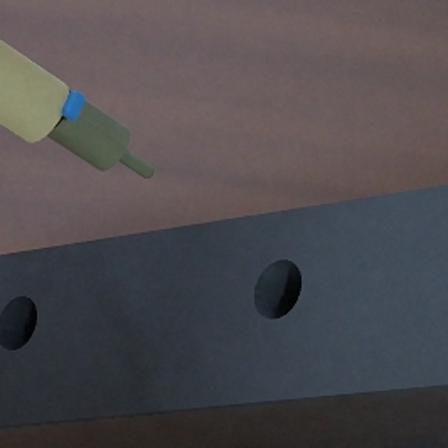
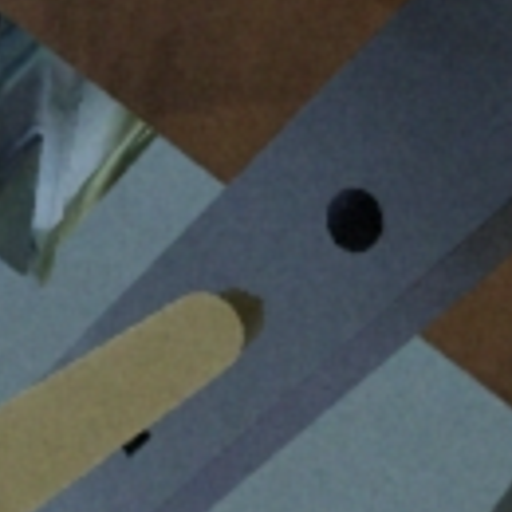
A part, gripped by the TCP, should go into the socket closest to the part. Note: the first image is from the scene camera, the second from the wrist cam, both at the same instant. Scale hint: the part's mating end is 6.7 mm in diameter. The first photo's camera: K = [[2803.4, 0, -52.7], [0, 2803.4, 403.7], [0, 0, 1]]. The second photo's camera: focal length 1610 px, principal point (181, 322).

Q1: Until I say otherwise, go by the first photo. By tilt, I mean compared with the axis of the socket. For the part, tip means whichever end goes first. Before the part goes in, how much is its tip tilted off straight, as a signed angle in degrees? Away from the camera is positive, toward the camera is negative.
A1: -12.5°
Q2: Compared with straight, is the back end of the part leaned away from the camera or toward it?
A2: Away from the camera
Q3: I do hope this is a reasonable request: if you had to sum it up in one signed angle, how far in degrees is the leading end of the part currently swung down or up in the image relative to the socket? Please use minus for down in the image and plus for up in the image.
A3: -8.5°
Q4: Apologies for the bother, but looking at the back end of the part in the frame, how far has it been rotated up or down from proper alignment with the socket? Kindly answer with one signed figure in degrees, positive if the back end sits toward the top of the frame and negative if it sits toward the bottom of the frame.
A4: +8.5°
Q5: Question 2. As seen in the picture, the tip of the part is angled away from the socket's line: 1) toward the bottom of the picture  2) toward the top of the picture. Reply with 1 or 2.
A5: 1
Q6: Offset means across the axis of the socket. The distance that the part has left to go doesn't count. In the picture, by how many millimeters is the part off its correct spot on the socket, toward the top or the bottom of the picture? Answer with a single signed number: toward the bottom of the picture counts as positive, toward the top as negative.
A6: -7.4 mm
